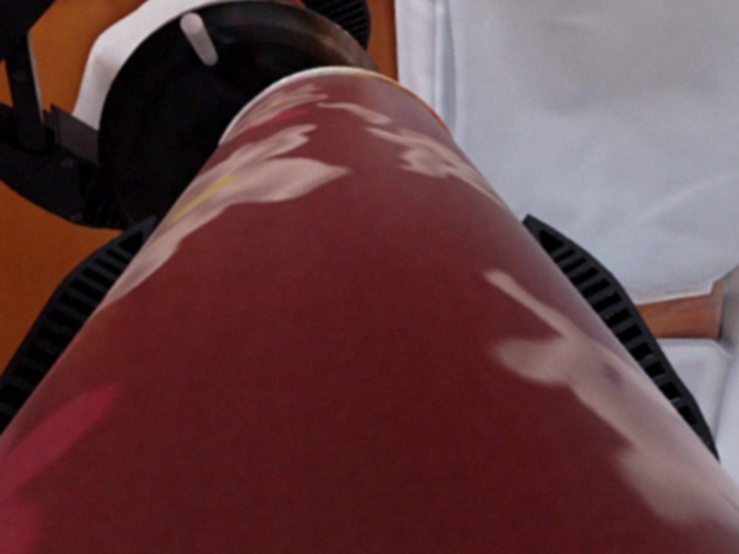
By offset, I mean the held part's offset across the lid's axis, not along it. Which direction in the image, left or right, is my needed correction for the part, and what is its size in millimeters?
Left, 21.3 mm

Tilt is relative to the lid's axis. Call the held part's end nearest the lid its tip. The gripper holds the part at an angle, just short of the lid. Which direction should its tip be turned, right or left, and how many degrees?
Left, 7 degrees

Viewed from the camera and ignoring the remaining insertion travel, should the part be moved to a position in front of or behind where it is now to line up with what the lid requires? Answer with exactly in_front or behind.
in_front

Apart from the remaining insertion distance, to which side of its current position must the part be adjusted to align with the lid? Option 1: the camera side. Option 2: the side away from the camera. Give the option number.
1

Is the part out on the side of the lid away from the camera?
Yes
